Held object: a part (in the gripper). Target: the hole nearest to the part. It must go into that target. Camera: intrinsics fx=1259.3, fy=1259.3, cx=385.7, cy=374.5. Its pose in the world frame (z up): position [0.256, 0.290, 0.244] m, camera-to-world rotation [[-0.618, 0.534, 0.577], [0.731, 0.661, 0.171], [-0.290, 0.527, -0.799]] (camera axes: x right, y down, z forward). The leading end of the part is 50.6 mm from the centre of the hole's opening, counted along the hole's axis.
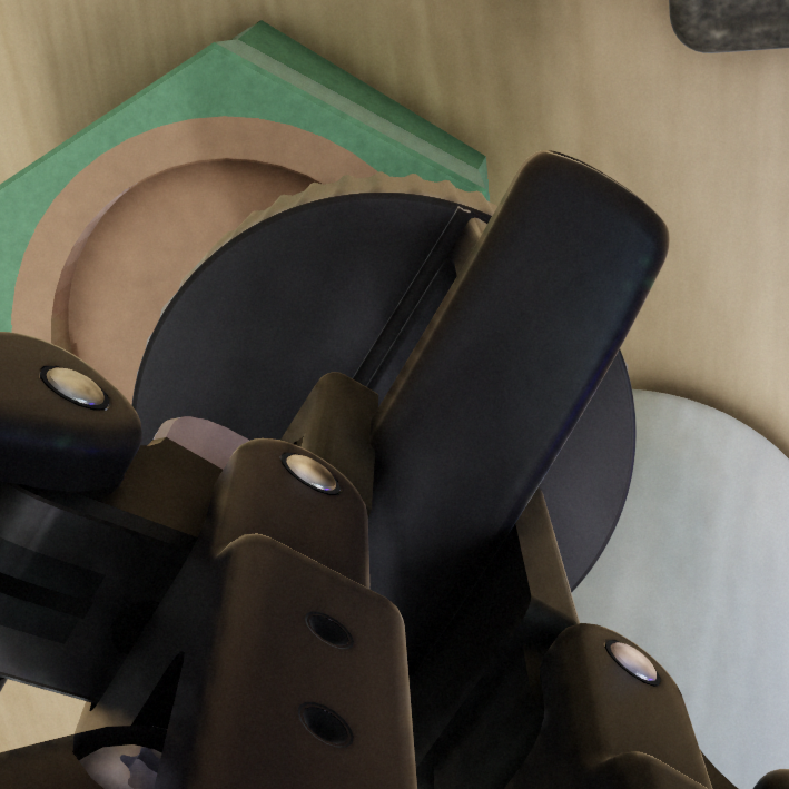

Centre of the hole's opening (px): (234, 344)
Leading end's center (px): (384, 399)
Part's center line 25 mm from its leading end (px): (381, 456)
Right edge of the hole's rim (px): (419, 345)
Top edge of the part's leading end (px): (384, 171)
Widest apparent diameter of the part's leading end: 454 px
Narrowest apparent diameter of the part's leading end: 431 px
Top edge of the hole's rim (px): (228, 158)
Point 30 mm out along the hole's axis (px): (210, 389)
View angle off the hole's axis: 17 deg
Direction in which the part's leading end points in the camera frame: [0.01, -0.28, 0.96]
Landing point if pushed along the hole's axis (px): (390, 321)
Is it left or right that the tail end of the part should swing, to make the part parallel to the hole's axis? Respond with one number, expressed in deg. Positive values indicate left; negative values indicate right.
1
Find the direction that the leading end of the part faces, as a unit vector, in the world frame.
[0.40, -0.01, -0.92]
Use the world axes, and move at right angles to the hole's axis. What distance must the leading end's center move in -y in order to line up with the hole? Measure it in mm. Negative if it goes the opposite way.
19
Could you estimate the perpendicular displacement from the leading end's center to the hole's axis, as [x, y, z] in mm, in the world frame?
[21.7, -18.5, 9.4]
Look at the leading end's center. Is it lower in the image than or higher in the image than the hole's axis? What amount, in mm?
5 mm higher
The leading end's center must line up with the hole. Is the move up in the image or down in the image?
Down
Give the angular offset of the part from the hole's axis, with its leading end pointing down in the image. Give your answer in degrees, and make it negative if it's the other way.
0
